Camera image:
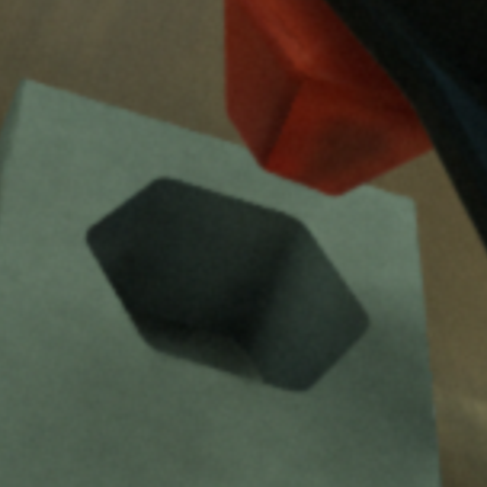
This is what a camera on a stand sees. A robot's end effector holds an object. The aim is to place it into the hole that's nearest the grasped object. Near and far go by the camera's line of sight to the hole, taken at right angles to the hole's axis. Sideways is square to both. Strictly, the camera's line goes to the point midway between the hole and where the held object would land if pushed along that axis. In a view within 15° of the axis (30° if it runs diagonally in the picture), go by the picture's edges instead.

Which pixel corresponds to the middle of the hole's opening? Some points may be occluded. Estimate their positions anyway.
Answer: (228, 279)
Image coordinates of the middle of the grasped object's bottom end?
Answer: (296, 142)
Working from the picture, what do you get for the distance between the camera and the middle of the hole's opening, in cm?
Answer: 20.5 cm
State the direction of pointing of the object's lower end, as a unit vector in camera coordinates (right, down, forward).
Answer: [-0.36, 0.73, 0.58]
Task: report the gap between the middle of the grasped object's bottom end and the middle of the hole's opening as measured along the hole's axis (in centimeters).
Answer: 2.05 cm
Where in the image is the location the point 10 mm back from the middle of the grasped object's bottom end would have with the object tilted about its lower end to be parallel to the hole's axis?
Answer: (336, 61)
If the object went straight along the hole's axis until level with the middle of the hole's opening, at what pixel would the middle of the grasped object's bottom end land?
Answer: (222, 292)
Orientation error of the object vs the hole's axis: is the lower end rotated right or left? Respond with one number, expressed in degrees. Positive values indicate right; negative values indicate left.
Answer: -5
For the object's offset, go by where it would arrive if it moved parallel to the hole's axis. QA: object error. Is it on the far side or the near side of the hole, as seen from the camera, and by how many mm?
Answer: Near side, 2.5 mm
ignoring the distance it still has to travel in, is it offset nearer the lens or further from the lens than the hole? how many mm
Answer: nearer the lens, 2.5 mm
